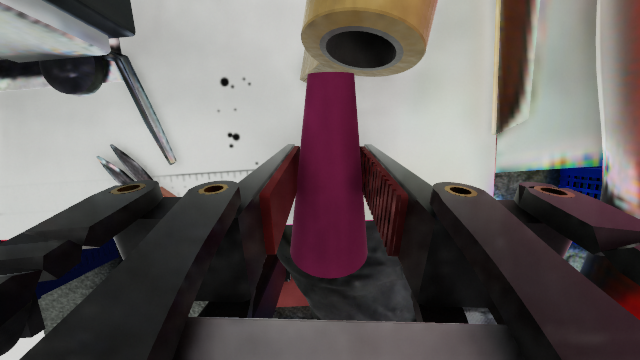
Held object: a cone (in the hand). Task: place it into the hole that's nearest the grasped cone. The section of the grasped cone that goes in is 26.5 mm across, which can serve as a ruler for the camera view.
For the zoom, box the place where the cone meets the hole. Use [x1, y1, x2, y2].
[190, 0, 520, 330]
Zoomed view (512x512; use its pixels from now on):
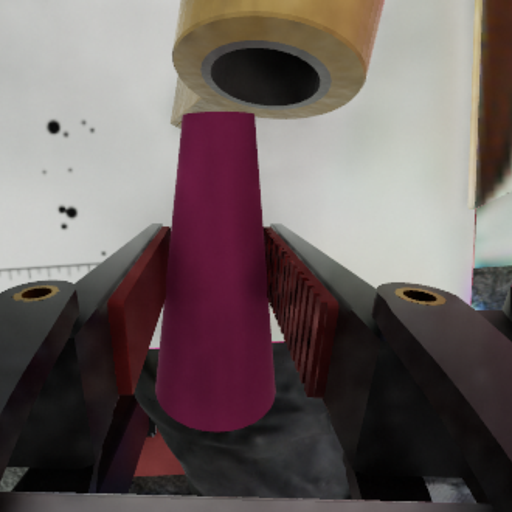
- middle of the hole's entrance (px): (263, 81)
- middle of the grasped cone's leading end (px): (218, 114)
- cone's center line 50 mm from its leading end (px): (217, 270)
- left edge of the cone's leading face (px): (181, 115)
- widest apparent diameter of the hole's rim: 110 px
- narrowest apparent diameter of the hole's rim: 57 px
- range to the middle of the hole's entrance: 10.6 cm
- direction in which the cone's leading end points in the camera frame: [-0.01, -0.92, -0.39]
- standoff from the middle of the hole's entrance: 9.5 mm
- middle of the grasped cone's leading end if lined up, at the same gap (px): (256, 116)
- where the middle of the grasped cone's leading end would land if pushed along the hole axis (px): (224, 81)
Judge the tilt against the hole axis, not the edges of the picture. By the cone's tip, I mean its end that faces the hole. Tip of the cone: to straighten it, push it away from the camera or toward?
Away
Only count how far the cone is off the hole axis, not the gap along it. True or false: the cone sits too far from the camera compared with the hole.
True
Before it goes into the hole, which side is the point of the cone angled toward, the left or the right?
It's angled toward the left.
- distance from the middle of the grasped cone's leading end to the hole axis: 11.8 mm
